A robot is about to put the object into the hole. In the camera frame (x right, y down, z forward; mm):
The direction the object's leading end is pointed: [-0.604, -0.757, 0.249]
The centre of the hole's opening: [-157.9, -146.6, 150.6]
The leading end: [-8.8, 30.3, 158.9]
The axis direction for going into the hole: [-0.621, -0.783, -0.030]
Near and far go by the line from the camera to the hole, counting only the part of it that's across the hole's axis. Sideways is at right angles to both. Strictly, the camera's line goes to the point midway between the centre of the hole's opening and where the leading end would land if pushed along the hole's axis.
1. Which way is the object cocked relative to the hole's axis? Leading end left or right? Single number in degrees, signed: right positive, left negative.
3

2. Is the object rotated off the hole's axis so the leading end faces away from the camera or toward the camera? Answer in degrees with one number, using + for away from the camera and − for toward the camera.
16

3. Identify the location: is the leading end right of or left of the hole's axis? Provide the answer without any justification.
right
